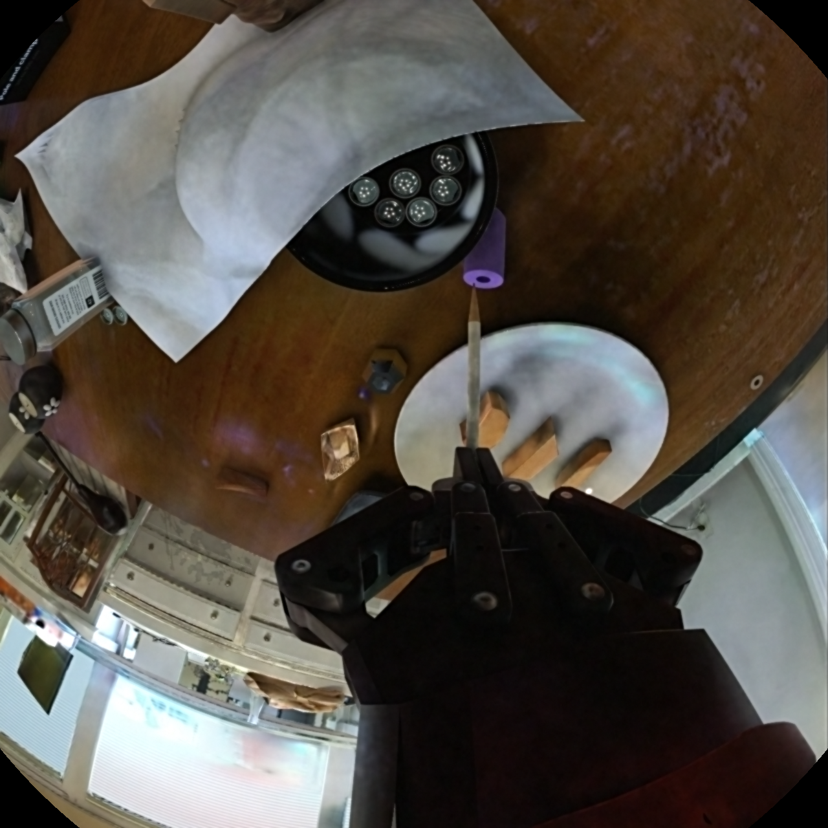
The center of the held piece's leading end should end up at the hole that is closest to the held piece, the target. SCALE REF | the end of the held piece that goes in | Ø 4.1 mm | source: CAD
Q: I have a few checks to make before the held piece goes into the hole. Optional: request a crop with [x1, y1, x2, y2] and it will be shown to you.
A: [430, 250, 530, 350]
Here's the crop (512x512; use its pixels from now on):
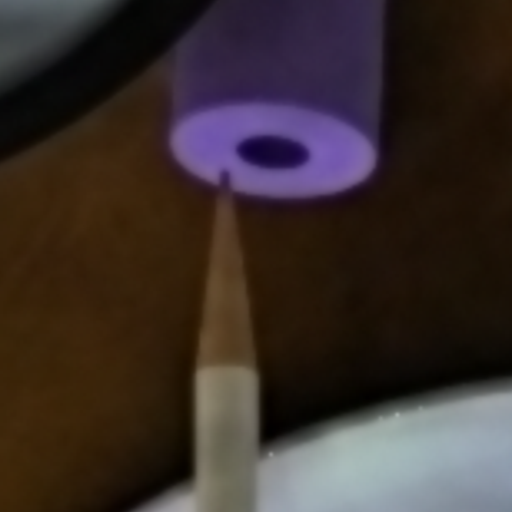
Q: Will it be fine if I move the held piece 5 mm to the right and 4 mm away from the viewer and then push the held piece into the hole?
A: Not yet. Swing the held piece's back end 5° to the left and 3° toward the viewer, pivoting on its leading end. Then make that move, and slide it straight in.
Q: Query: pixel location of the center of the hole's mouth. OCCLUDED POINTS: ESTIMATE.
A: (273, 152)
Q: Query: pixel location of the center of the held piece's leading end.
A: (225, 171)
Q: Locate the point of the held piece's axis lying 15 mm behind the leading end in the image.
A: (226, 316)
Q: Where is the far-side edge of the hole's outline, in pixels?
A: (271, 169)
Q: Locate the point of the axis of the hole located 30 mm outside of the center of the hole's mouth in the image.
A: (251, 433)
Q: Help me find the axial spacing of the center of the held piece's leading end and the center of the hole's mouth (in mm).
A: 5 mm
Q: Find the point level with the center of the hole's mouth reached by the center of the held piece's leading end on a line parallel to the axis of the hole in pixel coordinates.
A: (228, 130)
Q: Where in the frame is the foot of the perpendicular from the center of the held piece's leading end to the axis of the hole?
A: (270, 193)
